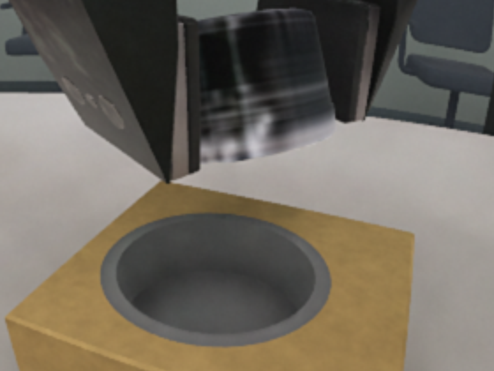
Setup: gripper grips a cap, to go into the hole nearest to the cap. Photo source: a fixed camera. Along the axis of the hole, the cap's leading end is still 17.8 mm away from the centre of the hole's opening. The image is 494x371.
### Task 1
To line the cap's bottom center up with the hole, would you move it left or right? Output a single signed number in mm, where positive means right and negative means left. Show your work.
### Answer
Bottom at [242, 142], hole at [215, 267]
Gap along the axis ≈ 17.8 mm
Pushed straight in, it lands at [236, 234]
Its miss has a component of 19.0 px right
Scale that way ≈ 5.73 px/mm
Offset = 19.0 / 5.73 = 3.3 mm
Answer: -3.3
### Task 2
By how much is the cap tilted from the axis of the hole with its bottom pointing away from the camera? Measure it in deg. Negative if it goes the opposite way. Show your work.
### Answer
If it were straight, the cap would be seen about 70° from end-on
It's seen about 81° from end-on
Its back end leans 81 - 70 = 11° away from the camera, so its bottom points towards the camera
Answer: -11
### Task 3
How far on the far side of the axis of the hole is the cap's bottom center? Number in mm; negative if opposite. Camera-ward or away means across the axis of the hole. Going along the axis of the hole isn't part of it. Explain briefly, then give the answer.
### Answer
Bottom at [242, 142], hole at [215, 267]
Gap along the axis ≈ 17.8 mm
Pushed straight in, it lands at [236, 234]
Its miss has a component of 34.4 px away from the camera
Scale that way ≈ 3.04 px/mm
Offset = 34.4 / 3.04 = 11.3 mm
Answer: 11.3
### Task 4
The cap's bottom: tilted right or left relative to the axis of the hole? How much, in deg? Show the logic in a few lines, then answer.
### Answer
Bottom at [242, 142]
20 mm back along its center line: [221, 24]
If it were straight, that would be at [248, 23]
The difference has a component of 27.1 px left
At about 6.3 px/mm, that's 27.1 / 6.3 = 4.3 mm
Its back end leans asin(4.3 / 20) = 12° that way, so its bottom points right
Answer: Right, 12°
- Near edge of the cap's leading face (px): [238, 161]
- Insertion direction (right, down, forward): [-0.02, 0.85, 0.52]
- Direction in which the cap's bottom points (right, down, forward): [0.18, 0.93, 0.33]
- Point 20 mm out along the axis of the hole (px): [220, 153]
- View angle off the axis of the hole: 56°
